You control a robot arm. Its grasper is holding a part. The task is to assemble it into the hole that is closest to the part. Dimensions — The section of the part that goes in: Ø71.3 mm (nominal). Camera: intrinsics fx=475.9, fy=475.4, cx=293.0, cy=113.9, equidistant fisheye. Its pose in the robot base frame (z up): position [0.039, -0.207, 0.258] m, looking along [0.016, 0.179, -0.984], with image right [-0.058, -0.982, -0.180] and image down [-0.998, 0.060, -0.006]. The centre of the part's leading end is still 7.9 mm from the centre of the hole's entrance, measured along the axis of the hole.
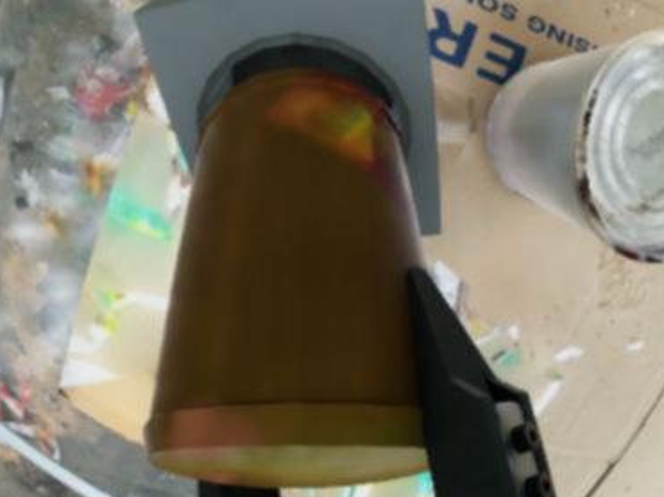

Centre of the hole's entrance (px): (302, 137)
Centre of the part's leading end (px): (300, 150)
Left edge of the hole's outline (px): (205, 117)
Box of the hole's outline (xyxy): [206, 43, 401, 213]
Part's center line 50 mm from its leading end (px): (302, 271)
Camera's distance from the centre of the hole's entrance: 17.4 cm
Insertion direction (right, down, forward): [0.13, -0.49, 0.86]
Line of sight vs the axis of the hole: 33.0°
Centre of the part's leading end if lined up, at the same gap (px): (299, 149)
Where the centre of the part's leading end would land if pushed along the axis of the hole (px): (302, 138)
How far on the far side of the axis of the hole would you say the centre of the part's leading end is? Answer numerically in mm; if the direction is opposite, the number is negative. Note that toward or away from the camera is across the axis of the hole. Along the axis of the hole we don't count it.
+0.2
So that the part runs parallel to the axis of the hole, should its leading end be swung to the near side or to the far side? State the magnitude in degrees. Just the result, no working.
Far side, 7.7°
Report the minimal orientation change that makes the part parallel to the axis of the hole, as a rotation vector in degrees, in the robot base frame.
[-5, 10, -3]
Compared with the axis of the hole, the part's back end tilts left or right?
Right
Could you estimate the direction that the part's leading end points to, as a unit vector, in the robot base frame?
[0.64, 0.10, -0.77]
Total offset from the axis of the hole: 0.3 mm
